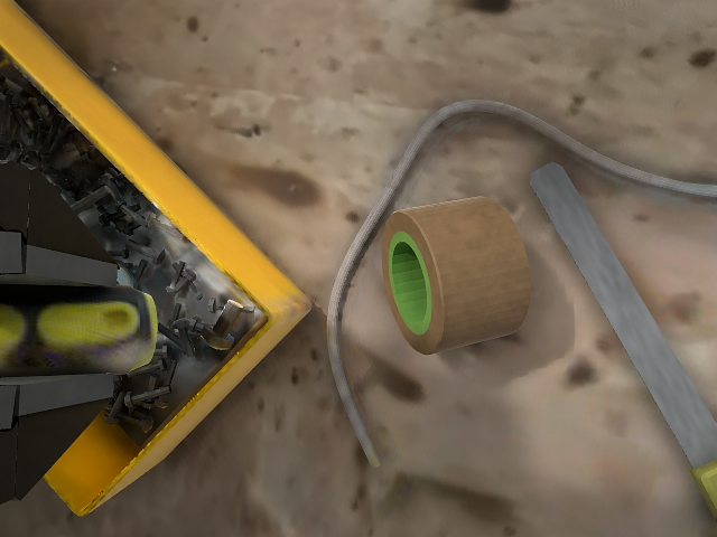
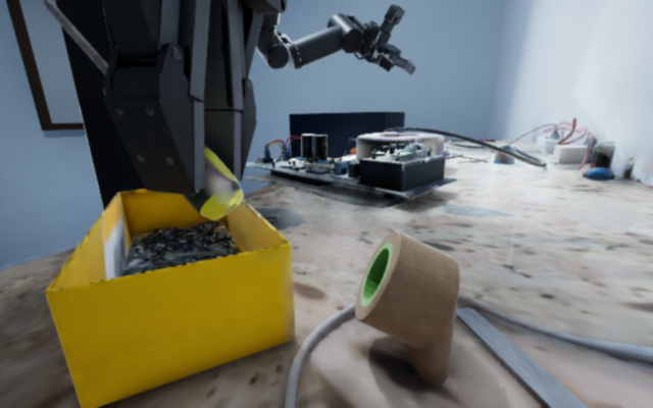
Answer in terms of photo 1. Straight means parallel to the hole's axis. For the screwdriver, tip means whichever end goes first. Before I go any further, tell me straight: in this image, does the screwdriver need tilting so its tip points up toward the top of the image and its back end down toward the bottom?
Yes

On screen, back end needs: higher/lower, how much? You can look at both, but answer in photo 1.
Lower, 11.0°

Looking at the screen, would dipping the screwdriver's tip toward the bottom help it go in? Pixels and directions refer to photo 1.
No

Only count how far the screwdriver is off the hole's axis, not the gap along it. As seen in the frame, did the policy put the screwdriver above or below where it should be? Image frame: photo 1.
Above

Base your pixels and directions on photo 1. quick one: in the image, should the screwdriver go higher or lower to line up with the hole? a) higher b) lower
b

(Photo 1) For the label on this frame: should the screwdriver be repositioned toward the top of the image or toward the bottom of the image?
Bottom

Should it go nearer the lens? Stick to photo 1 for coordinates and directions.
Yes

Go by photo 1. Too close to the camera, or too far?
Too far.

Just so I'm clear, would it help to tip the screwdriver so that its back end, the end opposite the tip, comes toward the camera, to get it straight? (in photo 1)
No
